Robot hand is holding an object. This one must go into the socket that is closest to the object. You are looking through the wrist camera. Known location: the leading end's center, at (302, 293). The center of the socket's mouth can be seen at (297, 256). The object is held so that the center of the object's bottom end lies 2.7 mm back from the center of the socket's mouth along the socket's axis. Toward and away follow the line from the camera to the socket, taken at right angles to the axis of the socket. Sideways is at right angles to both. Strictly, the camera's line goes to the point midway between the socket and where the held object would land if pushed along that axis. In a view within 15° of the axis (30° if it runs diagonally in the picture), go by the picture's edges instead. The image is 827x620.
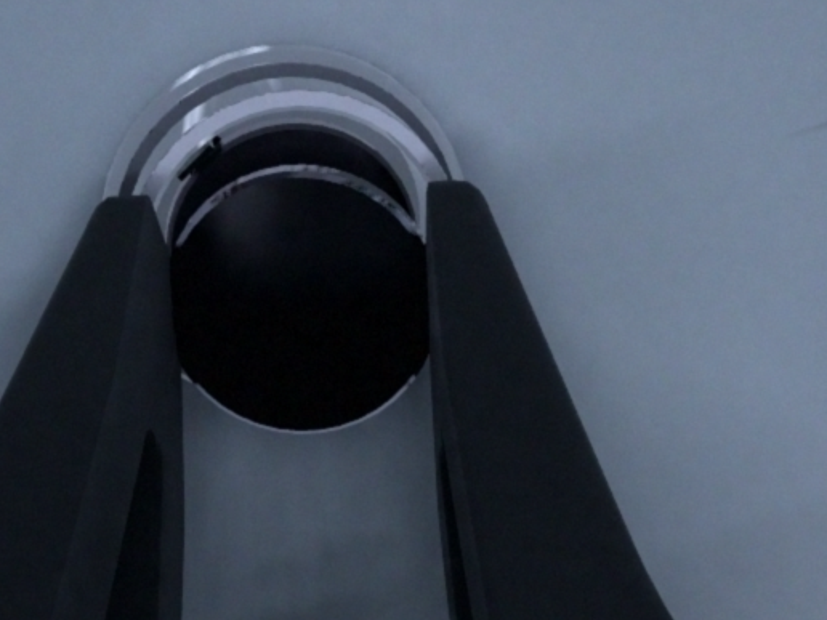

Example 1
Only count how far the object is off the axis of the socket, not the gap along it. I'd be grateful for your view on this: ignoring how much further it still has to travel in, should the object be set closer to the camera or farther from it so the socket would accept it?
closer
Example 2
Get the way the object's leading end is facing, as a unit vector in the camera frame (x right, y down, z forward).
[0.03, -0.26, 0.97]
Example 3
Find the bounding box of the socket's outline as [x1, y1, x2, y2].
[148, 112, 440, 392]
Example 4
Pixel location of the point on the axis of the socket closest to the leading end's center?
(302, 267)
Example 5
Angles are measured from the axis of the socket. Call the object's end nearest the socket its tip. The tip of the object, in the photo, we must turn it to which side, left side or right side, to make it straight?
left
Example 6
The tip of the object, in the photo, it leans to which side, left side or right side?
right
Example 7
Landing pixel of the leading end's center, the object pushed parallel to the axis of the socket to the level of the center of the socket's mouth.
(297, 281)
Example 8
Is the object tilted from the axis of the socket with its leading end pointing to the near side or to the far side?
Far side
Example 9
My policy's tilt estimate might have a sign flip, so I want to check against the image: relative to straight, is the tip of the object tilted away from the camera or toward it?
The tip is tilted away from the camera.
